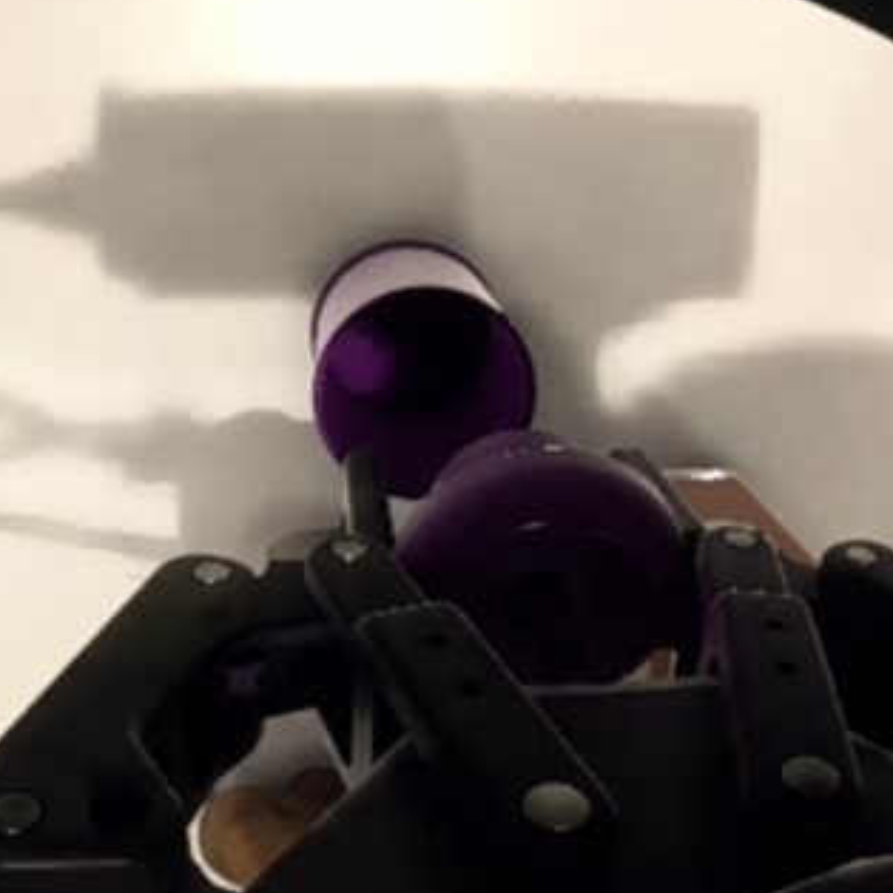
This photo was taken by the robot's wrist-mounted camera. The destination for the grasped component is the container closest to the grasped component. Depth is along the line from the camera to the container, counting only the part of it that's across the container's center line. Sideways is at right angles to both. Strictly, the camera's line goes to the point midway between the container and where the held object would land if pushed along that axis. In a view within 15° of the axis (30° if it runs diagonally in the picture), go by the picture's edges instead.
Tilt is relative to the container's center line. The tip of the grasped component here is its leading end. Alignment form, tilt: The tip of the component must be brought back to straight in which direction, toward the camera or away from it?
The tip must be brought back 12° away from the camera.
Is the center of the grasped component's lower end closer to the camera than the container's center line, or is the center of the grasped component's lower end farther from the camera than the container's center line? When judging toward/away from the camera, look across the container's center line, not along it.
farther
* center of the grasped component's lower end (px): x=515, y=502
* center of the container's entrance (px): x=425, y=397
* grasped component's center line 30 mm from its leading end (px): x=548, y=626
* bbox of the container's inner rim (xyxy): [321, 294, 528, 493]
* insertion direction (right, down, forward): [-0.01, -0.36, 0.93]
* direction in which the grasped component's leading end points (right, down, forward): [-0.02, -0.55, 0.83]
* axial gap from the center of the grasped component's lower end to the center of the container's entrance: 26 mm
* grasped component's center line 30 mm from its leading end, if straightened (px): x=552, y=589
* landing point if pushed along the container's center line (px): x=492, y=447
